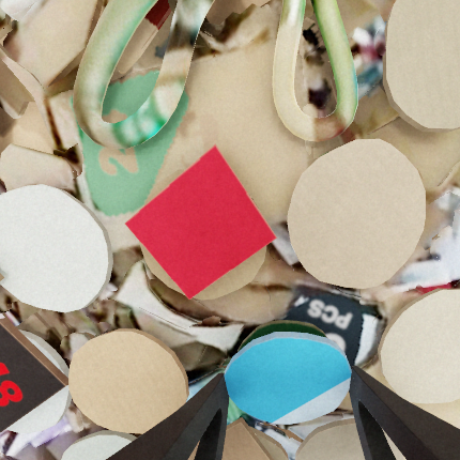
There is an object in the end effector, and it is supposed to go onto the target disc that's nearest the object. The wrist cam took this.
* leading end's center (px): (288, 379)
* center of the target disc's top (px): (287, 372)
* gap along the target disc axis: 8.1 mm
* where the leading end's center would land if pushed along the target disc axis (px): (287, 370)

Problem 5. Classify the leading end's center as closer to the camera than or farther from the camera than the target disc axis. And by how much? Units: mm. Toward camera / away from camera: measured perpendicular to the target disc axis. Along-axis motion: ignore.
closer, 0.7 mm

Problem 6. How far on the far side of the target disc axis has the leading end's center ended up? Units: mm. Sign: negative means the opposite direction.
-0.7

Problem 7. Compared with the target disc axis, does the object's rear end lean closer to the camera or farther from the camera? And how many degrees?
farther, 16.3 degrees

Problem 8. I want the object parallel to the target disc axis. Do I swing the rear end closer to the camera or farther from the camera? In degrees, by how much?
closer, 16.3 degrees
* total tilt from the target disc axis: 16.3 degrees
